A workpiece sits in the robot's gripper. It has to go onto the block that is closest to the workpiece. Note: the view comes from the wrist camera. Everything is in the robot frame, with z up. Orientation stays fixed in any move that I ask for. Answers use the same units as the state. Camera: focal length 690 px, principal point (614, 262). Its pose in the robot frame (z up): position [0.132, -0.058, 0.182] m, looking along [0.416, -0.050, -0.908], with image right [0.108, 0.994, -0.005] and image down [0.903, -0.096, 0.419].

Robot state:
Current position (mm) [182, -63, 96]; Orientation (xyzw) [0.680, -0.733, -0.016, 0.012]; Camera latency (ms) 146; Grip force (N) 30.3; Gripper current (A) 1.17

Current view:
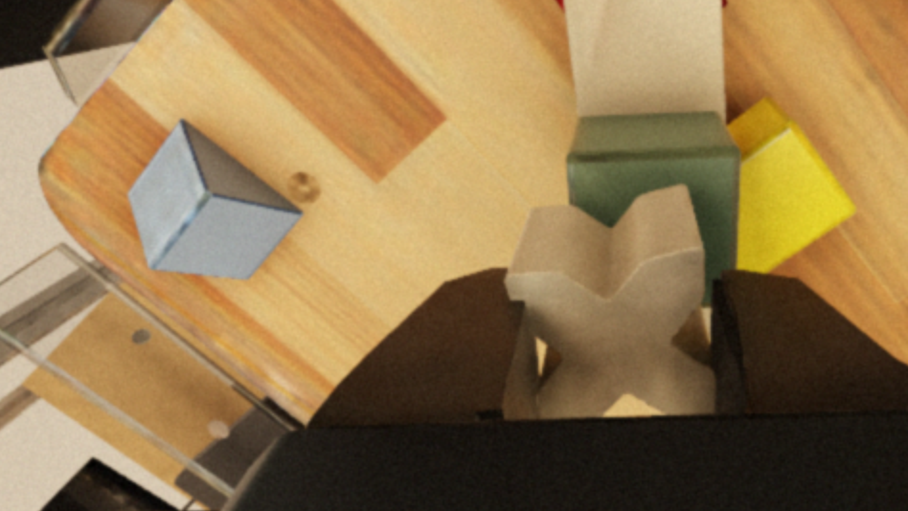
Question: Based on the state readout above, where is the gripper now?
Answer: [182, -63, 96]
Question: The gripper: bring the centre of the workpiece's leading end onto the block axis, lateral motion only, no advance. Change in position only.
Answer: [-1, 6, 0]
